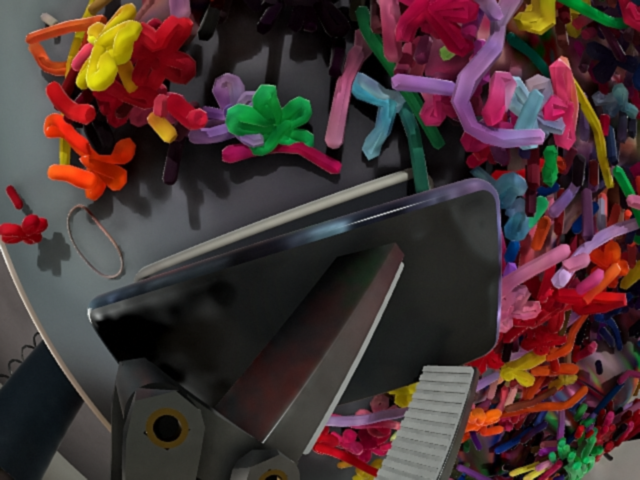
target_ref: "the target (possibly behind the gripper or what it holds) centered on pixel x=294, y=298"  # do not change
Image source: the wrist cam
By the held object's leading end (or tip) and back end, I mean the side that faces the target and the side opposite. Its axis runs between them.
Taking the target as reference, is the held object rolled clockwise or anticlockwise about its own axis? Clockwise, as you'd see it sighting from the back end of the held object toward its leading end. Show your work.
Across its leading end, its midline runs from [134, 367] to [492, 269]
Matched to the target, that would run from [138, 373] to [492, 261]
So it's rolled about 3° clockwise
Answer: clockwise
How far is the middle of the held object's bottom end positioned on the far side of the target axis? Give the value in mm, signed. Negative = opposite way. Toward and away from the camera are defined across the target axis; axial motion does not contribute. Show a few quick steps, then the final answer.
Leading end at [297, 333], target at [294, 298]
Gap along the axis ≈ 35.9 mm
Pushed straight on, it lands at [297, 288]
Its miss has a component of 10.4 px nearer to the camera
Scale that way ≈ 1.73 px/mm
Offset = 10.4 / 1.73 = 6.0 mm
Answer: -6.0
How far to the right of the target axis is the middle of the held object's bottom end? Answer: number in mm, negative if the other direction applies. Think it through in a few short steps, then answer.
Leading end at [297, 333], target at [294, 298]
Gap along the axis ≈ 35.9 mm
Pushed straight on, it lands at [297, 288]
Its miss has a component of 3.0 px to the right
Scale that way ≈ 2.02 px/mm
Offset = 3.0 / 2.02 = 1.5 mm
Answer: 1.5
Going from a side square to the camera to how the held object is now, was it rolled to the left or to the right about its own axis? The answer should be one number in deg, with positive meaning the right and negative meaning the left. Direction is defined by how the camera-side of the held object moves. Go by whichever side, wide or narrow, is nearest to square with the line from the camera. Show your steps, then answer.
Across its leading end, its midline runs from [134, 367] to [492, 269]
Square to the camera, that would run from [110, 322] to [484, 321]
So it's rolled about 19° to the left
Answer: -19
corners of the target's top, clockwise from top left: [126, 278], [430, 165], [456, 306], [200, 385]
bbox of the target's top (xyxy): [126, 165, 456, 385]
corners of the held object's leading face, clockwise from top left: [87, 297], [485, 172], [491, 339], [178, 419]
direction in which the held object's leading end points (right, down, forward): [-0.07, -0.36, 0.93]
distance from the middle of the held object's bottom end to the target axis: 6.2 mm
